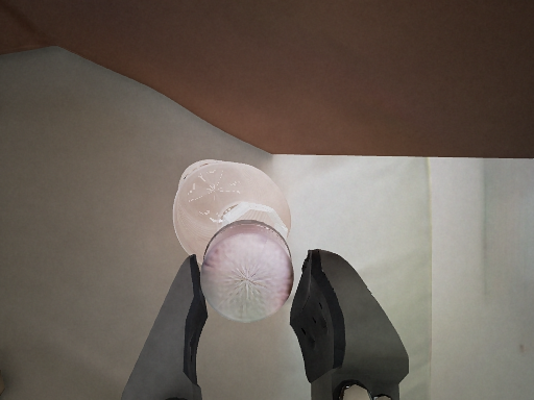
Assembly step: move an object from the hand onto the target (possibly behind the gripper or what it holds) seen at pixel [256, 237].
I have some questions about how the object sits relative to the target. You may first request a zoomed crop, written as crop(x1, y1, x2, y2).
crop(150, 180, 310, 340)
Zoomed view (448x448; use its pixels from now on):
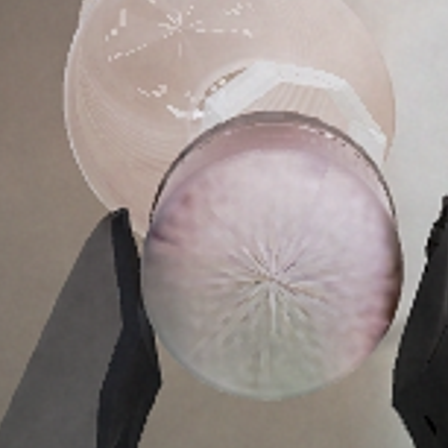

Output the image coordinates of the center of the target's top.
[298, 161]

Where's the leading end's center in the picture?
[273, 231]

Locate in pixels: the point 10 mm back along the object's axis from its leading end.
[275, 252]

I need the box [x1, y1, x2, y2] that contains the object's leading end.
[150, 110, 395, 350]

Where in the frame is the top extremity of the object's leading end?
[273, 110]

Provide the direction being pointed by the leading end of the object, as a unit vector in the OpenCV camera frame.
[-0.07, -0.11, 0.99]

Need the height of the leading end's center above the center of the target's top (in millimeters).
11

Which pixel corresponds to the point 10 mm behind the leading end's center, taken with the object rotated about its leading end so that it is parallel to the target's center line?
[288, 251]

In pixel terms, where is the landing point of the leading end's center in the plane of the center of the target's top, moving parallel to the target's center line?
[259, 212]

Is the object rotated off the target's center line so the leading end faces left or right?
Right

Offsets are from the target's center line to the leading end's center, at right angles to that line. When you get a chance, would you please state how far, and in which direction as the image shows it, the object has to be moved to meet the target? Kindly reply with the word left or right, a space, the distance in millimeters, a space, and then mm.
right 6 mm

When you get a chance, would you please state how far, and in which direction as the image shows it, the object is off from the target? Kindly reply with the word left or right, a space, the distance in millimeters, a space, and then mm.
left 6 mm

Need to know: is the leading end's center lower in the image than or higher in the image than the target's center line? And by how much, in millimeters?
7 mm lower

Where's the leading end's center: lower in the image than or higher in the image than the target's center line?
Lower
